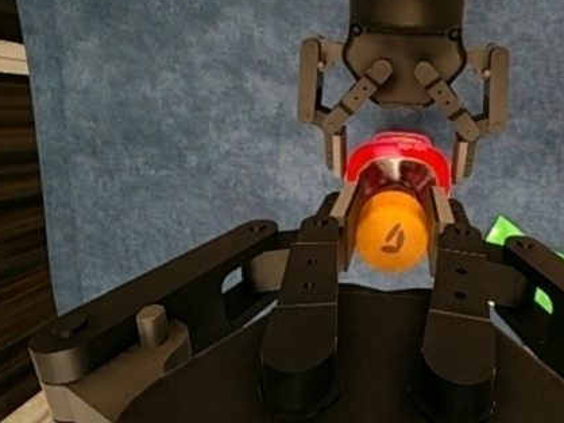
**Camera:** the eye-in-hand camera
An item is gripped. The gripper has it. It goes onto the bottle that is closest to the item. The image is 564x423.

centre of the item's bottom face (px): [392, 222]
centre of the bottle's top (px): [394, 215]
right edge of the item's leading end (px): [426, 225]
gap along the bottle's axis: 4.2 mm
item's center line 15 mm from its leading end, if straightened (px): [391, 232]
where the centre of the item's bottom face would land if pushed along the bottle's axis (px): [393, 219]
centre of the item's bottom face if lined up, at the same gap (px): [393, 218]
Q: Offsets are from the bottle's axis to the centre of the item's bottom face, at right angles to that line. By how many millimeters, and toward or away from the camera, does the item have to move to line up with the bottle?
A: 2.0 mm toward the camera.
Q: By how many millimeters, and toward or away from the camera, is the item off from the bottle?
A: 2.0 mm away from the camera.
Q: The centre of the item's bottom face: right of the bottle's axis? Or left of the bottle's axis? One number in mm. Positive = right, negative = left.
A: -0.3
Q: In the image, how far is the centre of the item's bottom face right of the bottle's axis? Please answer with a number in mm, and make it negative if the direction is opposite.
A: -0.3
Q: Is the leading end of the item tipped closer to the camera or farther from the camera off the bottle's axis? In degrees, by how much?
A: closer, 8°
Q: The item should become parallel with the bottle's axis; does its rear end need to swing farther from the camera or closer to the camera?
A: closer
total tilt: 8°
